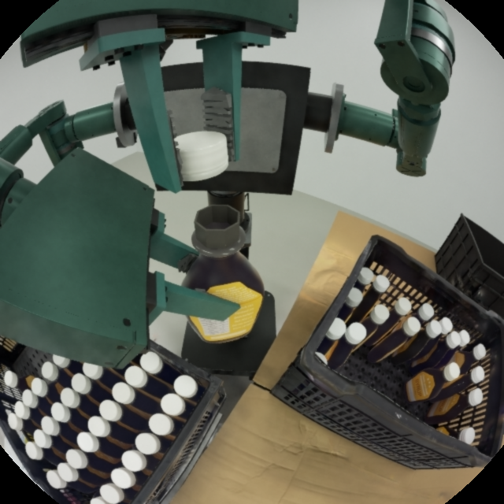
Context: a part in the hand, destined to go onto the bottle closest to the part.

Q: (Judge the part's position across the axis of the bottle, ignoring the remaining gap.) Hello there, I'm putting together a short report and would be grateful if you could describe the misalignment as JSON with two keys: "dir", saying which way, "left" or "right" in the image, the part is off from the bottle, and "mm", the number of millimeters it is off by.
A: {"dir": "left", "mm": 9.9}
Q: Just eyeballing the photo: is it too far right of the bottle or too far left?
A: It's too far left.
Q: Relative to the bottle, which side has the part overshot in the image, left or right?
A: Left
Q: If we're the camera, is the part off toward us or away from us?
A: away from us
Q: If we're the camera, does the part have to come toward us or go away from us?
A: toward us
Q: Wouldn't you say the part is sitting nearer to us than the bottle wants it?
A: No
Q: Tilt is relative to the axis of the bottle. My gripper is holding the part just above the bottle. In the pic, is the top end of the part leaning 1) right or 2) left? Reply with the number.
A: 2
